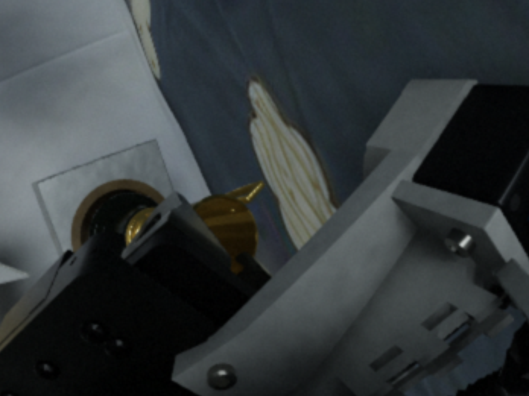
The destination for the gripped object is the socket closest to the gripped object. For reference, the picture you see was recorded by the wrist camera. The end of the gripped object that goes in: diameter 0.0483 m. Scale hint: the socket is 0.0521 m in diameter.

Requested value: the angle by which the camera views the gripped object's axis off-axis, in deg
20

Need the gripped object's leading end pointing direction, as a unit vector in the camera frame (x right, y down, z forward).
[-0.49, 0.07, 0.87]

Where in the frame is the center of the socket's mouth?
(125, 234)

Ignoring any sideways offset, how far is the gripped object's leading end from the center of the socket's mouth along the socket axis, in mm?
Can't tell exactly from this far: probably 0 to 23 mm. A closer look would help.

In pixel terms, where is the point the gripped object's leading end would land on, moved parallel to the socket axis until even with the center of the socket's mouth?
(125, 235)

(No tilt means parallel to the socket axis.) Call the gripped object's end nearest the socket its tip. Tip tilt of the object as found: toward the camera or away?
As found, the tip is tilted 2° toward the camera.

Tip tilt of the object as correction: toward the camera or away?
As correction, the tip should be tilted 2° away from the camera.

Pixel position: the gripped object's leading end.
(131, 237)
